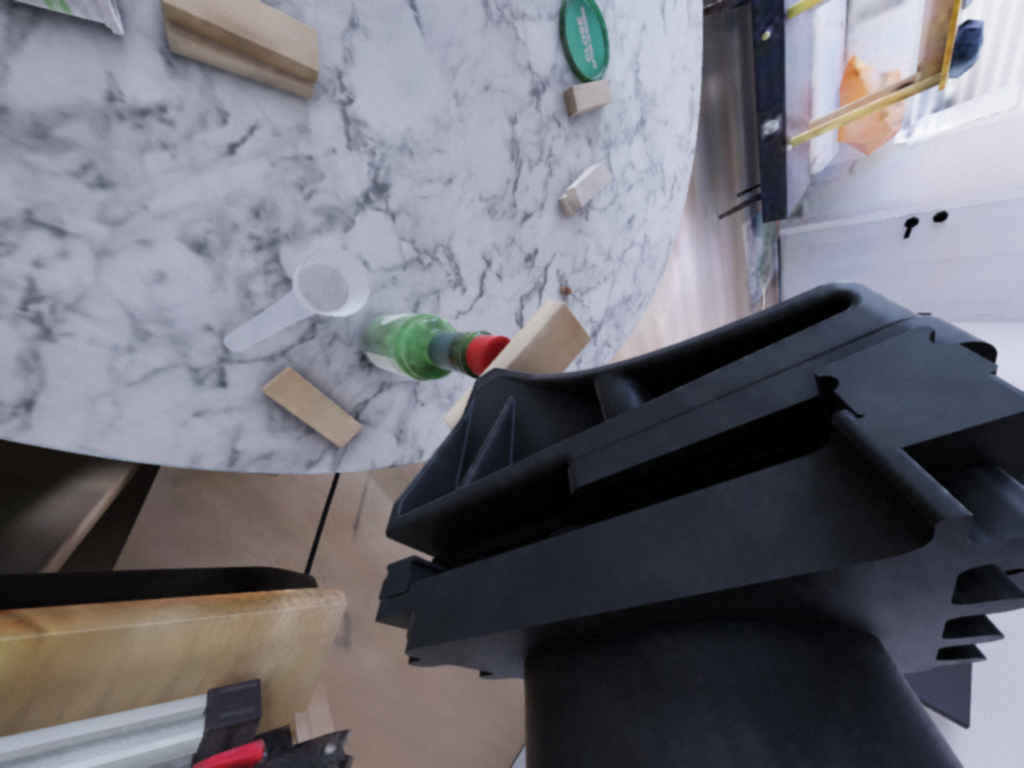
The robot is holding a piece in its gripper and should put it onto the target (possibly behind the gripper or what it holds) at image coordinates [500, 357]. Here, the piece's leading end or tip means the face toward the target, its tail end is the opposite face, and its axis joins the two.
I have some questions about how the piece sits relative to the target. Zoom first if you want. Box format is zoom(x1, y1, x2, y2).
zoom(360, 270, 590, 500)
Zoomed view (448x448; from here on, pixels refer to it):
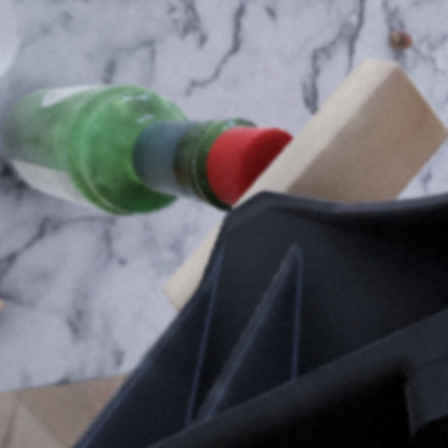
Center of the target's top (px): (274, 171)
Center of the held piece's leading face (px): (296, 201)
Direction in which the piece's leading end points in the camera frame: [-0.44, -0.29, 0.85]
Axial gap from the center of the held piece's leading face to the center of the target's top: 0.0119 m
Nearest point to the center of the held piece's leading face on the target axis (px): (302, 175)
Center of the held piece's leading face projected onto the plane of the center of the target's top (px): (268, 196)
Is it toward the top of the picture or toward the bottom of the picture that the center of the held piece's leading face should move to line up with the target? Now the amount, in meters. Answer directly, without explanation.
Up, 0.0068 m
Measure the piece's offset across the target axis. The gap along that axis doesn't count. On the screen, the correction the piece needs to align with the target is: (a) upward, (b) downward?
(a) upward
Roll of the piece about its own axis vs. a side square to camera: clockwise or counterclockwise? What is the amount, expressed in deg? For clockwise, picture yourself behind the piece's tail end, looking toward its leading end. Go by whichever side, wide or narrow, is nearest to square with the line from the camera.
Clockwise, 12°
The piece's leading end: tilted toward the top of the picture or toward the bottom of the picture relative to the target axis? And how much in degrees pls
Up, 10°
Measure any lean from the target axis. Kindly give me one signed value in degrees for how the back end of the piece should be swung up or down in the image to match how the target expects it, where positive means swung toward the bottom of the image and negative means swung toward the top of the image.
-10°
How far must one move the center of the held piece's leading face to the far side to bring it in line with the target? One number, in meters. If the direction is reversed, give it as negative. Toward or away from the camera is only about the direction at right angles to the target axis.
+0.0006
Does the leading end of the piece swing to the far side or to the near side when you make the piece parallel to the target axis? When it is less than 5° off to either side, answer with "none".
Near side
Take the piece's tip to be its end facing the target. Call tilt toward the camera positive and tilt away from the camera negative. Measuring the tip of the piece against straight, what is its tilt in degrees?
-11°
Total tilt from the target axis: 14°
